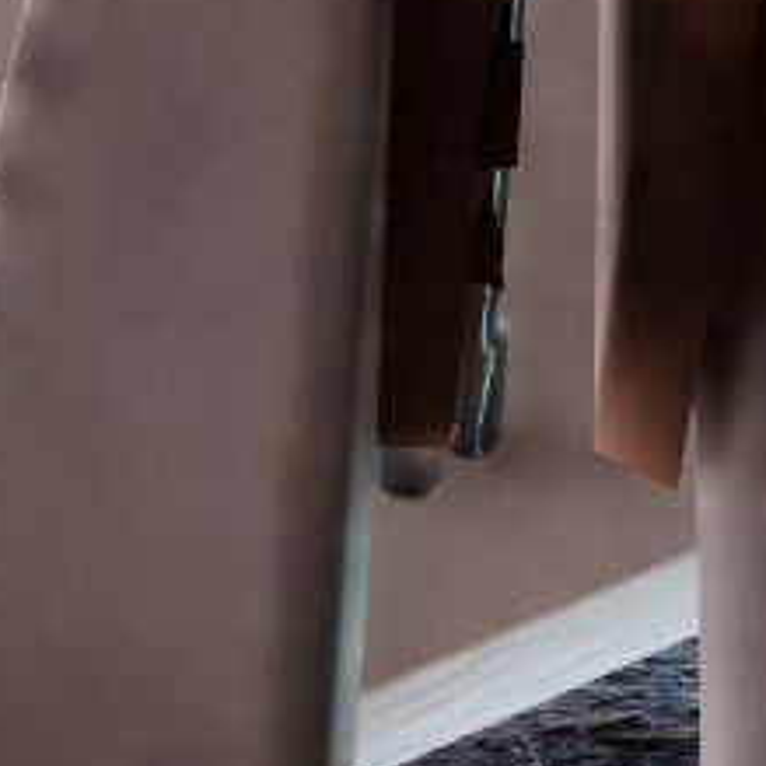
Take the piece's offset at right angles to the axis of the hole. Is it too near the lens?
No
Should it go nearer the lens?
Yes
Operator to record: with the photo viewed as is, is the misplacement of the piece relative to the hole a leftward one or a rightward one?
Rightward
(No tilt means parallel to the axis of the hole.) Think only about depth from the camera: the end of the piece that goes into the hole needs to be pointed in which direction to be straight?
Away from the camera
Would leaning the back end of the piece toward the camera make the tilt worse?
No
